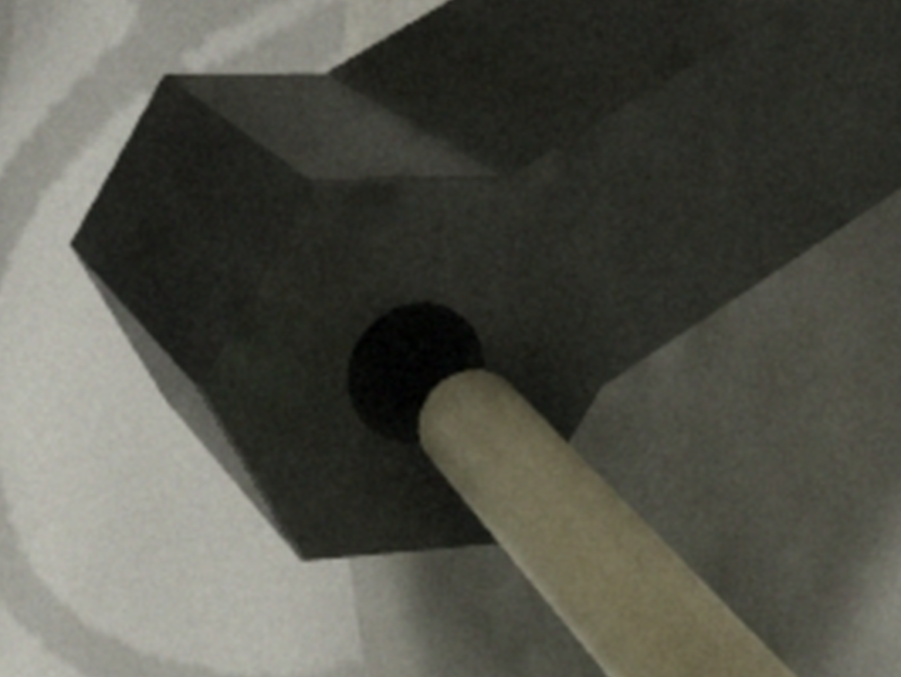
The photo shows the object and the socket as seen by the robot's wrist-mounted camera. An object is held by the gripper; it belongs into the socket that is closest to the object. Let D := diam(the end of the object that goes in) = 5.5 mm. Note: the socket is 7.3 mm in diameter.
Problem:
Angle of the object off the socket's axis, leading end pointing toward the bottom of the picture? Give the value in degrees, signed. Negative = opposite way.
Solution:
-1

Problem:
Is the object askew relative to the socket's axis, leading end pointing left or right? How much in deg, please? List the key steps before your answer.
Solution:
Leading end at [467, 418]
20 mm back along its center line: [605, 572]
If it were straight, that would be at [632, 558]
The difference has a component of 27.5 px left
At about 21.13 px/mm, that's 27.5 / 21.13 = 1.3 mm
Its rear end leans asin(1.3 / 20) = 4° that way, so its leading end points right
=> 4° right

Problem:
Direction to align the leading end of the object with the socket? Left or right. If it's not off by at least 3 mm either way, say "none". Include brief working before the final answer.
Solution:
Leading end at [467, 418], socket at [416, 373]
Gap along the axis ≈ 1.2 mm
Pushed straight in, it lands at [459, 411]
Its miss has a component of 41.9 px right
Scale that way ≈ 18.57 px/mm
Offset = 41.9 / 18.57 = 2.3 mm
=> none

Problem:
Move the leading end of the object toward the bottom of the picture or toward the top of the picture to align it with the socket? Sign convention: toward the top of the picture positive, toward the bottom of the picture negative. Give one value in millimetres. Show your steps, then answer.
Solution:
Leading end at [467, 418], socket at [416, 373]
Gap along the axis ≈ 1.2 mm
Pushed straight in, it lands at [459, 411]
Its miss has a component of 43.2 px toward the bottom of the picture
Scale that way ≈ 18.7 px/mm
Offset = 43.2 / 18.7 = 2.3 mm
=> 2.3

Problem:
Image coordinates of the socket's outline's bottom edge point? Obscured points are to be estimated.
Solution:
[418, 442]

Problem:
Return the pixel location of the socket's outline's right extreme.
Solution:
[484, 364]

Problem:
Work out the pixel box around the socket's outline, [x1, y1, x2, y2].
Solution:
[347, 302, 484, 443]
